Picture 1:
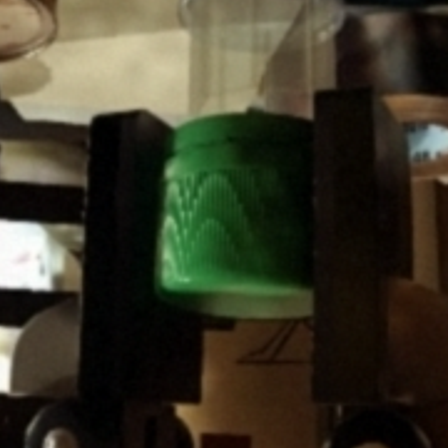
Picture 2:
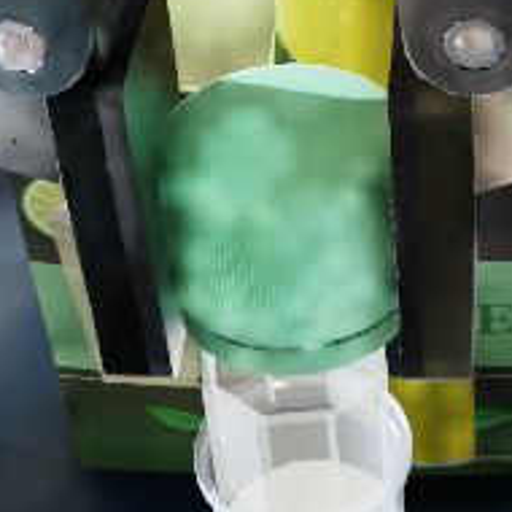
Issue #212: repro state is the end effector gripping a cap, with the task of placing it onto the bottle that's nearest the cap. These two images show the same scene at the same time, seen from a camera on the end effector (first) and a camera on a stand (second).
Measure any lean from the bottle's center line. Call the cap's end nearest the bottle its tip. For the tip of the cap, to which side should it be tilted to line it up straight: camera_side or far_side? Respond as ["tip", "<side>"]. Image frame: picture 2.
["tip", "far_side"]
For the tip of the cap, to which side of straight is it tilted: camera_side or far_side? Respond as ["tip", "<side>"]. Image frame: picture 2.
["tip", "camera_side"]
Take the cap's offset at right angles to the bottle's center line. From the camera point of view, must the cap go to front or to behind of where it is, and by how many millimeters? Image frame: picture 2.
To front, 2.8 mm
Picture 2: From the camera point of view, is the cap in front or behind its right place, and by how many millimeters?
Behind, 2.8 mm
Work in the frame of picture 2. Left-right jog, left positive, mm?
1.2 mm
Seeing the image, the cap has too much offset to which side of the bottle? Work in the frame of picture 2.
The right
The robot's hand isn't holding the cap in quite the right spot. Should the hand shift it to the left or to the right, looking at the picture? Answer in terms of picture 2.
It should shift it to the left.
